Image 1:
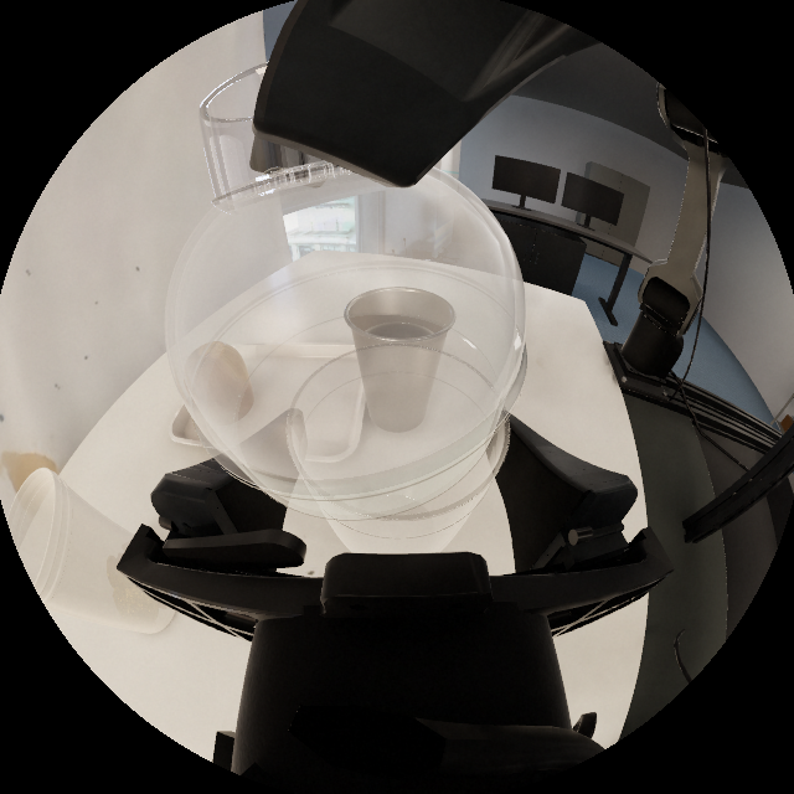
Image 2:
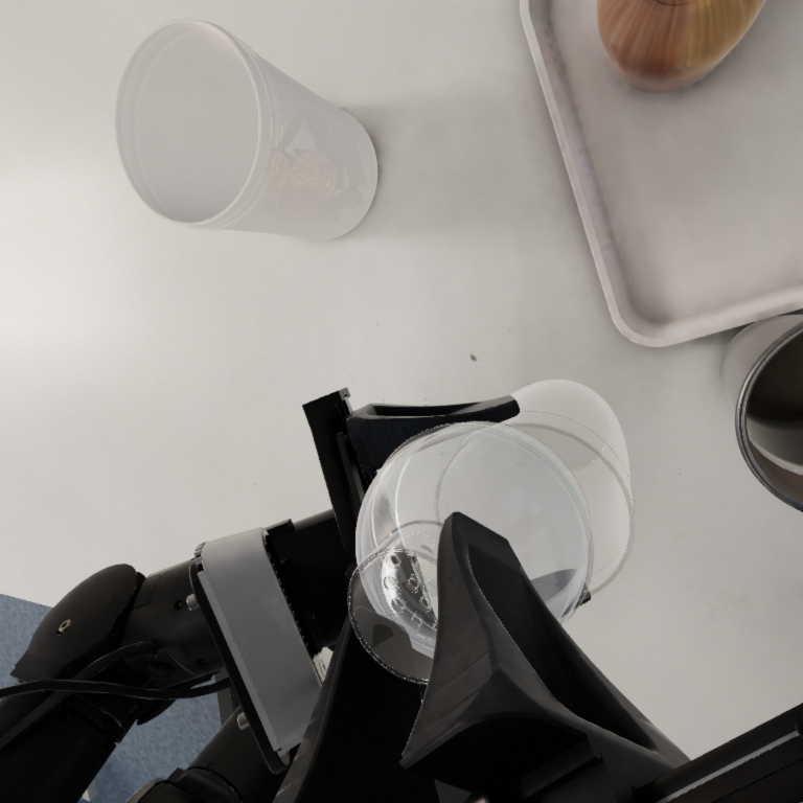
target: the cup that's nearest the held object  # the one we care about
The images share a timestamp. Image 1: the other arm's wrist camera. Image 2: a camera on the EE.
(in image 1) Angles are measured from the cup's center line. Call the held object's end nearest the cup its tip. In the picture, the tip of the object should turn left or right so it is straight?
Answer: left
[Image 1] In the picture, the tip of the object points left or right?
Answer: right
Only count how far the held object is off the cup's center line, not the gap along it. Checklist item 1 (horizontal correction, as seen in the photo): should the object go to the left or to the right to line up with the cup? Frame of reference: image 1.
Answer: Right
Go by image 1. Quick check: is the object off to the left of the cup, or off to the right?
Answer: It's off to the left.
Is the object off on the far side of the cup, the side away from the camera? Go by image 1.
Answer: No
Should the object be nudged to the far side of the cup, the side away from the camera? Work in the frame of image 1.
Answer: Yes
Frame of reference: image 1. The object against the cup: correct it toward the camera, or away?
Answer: away
